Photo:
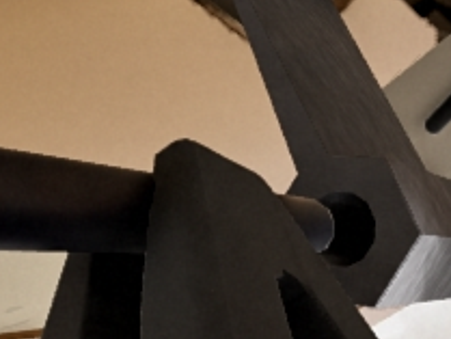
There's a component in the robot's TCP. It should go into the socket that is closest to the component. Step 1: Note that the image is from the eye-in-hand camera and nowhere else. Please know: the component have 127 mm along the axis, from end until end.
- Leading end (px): x=313, y=228
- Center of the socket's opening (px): x=340, y=228
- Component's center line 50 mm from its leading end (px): x=40, y=203
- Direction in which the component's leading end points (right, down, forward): [0.41, 0.20, 0.89]
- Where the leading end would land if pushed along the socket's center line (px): x=357, y=232

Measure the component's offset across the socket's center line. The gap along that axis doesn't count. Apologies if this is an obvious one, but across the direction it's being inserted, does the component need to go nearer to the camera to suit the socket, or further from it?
further

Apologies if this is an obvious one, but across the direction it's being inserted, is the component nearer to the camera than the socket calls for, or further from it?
nearer
